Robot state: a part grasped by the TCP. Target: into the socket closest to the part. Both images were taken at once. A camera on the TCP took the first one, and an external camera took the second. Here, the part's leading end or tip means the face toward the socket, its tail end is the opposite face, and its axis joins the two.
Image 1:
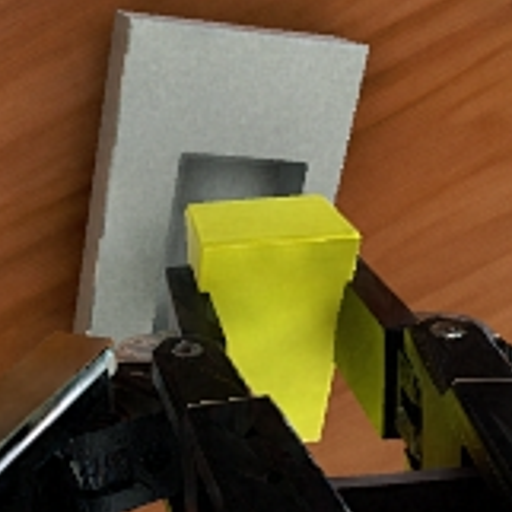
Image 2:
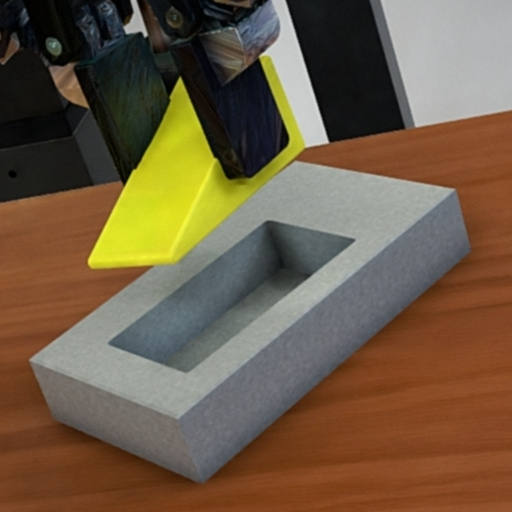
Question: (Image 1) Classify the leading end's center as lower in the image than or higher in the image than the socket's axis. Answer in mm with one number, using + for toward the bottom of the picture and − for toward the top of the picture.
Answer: 0.4
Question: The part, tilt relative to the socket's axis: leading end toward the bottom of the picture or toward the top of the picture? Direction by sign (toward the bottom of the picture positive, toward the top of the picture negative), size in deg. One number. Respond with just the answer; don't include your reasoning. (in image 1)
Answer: 2
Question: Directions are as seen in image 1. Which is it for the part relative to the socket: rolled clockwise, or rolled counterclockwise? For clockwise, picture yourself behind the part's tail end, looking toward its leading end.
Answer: counterclockwise
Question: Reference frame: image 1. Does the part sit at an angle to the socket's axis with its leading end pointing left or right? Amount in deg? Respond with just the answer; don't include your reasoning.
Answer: right, 8°
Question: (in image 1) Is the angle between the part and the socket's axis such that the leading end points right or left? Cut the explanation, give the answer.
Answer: right
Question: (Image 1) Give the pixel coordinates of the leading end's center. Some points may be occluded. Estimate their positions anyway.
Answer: (256,323)
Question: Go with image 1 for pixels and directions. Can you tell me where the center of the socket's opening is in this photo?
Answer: (224,275)
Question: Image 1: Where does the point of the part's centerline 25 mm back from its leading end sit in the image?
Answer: (281,380)
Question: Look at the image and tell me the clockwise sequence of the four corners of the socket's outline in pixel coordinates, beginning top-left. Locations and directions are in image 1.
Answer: (180,151), (308,162), (261,385), (143,381)
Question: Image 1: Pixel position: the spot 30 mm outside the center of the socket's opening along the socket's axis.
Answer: (264,331)
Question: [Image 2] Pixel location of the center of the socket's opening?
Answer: (231,291)
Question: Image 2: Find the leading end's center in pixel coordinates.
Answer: (201,208)
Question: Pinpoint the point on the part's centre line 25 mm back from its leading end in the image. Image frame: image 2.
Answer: (163,120)
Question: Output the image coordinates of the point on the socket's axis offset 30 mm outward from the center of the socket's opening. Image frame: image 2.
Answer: (198,192)
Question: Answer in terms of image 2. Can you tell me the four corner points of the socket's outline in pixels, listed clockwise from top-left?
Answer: (104,344), (267,219), (357,239), (190,374)
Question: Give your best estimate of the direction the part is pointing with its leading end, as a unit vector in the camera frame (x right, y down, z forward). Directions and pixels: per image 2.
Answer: [0.39, 0.86, 0.32]
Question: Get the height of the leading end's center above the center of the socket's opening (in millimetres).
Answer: 25.6 mm
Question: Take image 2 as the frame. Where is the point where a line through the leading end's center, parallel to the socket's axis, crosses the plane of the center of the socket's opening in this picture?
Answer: (229,292)
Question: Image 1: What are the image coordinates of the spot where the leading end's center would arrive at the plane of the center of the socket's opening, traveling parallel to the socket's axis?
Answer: (222,276)
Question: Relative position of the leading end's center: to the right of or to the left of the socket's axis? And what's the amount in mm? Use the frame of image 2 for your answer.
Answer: left, 0.6 mm
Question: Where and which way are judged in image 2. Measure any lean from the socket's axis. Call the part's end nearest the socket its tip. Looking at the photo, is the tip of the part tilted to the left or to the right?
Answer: To the right.
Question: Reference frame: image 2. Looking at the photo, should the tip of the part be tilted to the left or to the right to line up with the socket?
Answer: To the left.
